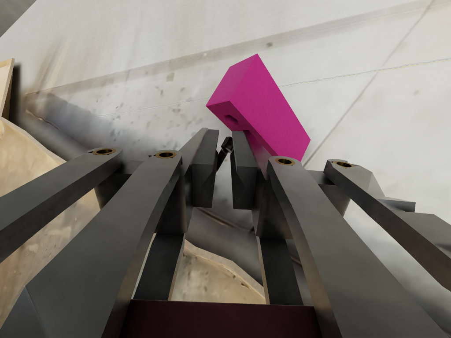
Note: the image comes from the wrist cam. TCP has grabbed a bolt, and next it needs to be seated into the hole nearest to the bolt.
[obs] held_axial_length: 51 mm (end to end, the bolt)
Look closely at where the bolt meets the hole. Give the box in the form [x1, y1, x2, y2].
[190, 80, 290, 180]
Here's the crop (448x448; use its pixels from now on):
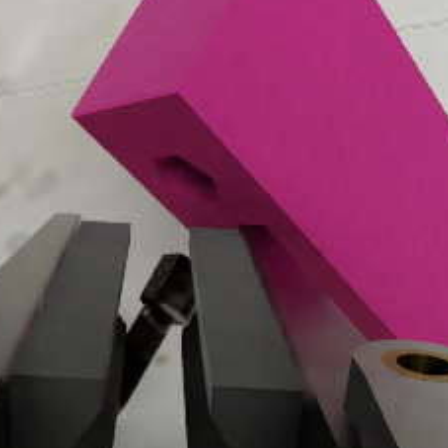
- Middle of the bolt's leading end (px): (187, 267)
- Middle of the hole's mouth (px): (187, 180)
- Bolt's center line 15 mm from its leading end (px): (144, 345)
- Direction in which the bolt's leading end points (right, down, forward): [0.46, -0.86, 0.23]
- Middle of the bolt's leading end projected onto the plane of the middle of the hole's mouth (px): (222, 205)
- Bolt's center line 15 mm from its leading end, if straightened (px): (143, 346)
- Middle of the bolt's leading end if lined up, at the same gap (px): (151, 242)
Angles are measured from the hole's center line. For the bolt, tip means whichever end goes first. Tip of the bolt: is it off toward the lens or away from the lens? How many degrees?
Away from the lens, 3°
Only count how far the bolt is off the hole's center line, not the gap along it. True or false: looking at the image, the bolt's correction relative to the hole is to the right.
False
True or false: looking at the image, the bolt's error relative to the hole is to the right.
True
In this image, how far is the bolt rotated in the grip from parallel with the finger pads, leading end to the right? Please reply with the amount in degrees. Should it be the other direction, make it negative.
25
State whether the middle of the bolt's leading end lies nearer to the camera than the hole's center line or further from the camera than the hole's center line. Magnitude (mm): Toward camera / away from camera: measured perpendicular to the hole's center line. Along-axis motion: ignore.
1.4 mm further
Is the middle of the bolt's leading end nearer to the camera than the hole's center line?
No
